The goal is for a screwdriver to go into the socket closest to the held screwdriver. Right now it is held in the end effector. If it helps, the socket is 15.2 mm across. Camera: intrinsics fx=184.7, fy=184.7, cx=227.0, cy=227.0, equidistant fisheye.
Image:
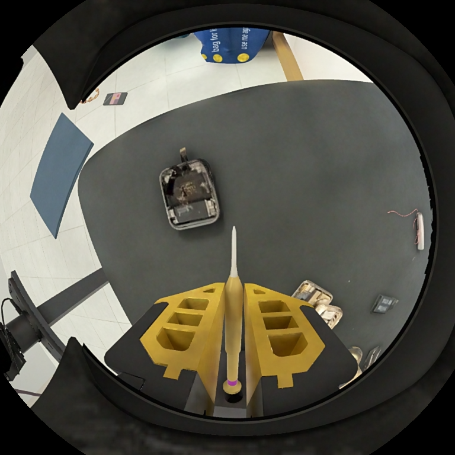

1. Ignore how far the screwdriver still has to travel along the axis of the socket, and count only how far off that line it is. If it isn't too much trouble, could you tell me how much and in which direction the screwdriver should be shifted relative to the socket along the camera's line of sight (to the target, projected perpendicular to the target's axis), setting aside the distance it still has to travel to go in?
4 mm toward the camera

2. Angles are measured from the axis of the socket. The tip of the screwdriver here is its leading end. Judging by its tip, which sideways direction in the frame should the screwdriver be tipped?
Right

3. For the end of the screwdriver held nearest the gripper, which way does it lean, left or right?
right
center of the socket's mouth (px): x=233, y=395
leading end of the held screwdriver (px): x=232, y=387
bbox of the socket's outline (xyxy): [224, 388, 243, 403]
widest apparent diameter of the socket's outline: 19 px
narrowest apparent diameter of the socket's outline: 15 px
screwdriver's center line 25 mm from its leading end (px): x=232, y=370
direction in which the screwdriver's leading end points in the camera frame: [0.00, 0.99, 0.15]
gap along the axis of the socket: 7 mm
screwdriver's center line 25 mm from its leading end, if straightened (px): x=226, y=371
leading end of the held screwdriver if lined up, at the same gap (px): x=232, y=391
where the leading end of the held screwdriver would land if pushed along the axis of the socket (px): x=233, y=391
